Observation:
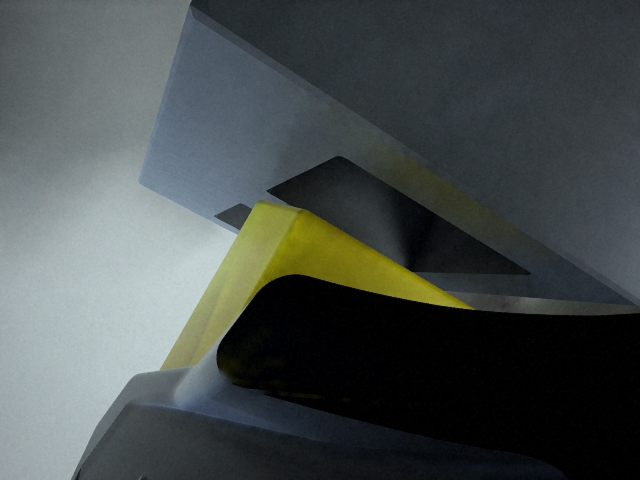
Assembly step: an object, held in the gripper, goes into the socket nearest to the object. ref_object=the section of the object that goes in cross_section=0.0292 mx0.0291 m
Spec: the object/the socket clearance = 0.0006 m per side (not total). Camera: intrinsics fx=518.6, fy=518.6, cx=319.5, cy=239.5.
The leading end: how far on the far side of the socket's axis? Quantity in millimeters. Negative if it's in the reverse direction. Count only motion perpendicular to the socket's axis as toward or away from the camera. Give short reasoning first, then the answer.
Leading end at [361, 251], socket at [383, 227]
Gap along the axis ≈ 4.6 mm
Pushed straight in, it lands at [373, 223]
Its miss has a component of 0.3 px closer to the camera
Scale that way ≈ 1.88 px/mm
Offset = 0.3 / 1.88 = 0.2 mm
=> -0.2
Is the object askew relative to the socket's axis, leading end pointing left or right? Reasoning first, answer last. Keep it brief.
Leading end at [361, 251]
10 mm back along its center line: [327, 311]
If it were straight, that would be at [333, 314]
The difference has a component of 6.4 px left
At about 7.04 px/mm, that's 6.4 / 7.04 = 0.9 mm
Its tail end leans asin(0.9 / 10) = 5° that way, so its leading end points right
=> Right
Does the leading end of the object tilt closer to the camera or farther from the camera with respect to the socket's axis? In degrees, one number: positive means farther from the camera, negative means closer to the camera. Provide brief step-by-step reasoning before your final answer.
Leading end at [361, 251]
10 mm back along its center line: [327, 311]
If it were straight, that would be at [333, 314]
The difference has a component of 1.0 px farther from the camera
At about 0.64 px/mm, that's 1.0 / 0.64 = 1.6 mm
Its tail end leans asin(1.6 / 10) = 9° that way, so its leading end points closer to the camera
=> -9
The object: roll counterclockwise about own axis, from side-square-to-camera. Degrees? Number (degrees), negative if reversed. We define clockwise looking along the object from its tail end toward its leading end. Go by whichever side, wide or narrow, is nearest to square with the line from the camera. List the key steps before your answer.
Across its leading end, its midline runs from [276, 201] to [437, 295]
Square to the camera, that would run from [274, 203] to [450, 300]
So it's rolled about 22° clockwise
=> -22
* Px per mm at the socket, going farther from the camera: 1.9
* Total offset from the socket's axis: 1.6 mm
